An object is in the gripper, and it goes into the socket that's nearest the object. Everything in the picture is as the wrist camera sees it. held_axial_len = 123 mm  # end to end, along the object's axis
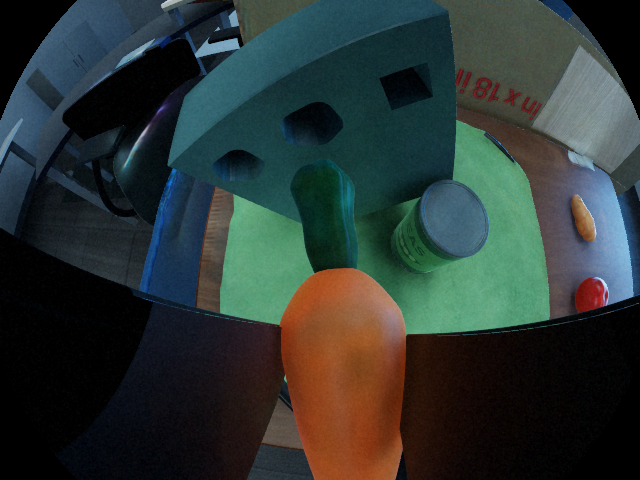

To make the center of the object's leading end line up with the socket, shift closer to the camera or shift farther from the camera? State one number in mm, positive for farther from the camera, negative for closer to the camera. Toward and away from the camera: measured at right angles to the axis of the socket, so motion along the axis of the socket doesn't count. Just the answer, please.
0
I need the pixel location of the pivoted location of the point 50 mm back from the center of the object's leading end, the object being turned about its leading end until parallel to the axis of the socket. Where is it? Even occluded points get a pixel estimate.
(351,352)
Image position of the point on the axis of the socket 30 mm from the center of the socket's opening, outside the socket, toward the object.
(329,208)
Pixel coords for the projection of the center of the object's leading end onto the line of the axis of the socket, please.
(321,167)
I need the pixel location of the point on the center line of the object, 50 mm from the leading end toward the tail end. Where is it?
(345,354)
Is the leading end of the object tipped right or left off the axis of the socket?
right
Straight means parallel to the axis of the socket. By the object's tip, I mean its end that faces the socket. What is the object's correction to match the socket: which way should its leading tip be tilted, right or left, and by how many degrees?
Left, 2 degrees
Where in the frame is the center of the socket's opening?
(312,126)
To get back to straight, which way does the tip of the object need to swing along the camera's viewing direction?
Toward the camera
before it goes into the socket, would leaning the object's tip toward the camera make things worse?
no
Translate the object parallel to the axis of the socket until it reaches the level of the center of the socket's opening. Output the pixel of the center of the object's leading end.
(310,127)
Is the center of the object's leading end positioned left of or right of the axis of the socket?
left
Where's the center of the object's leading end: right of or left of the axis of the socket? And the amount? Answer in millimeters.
left, 1 mm
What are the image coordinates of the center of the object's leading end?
(318,168)
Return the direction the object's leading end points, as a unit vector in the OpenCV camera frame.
[-0.13, -0.94, 0.32]
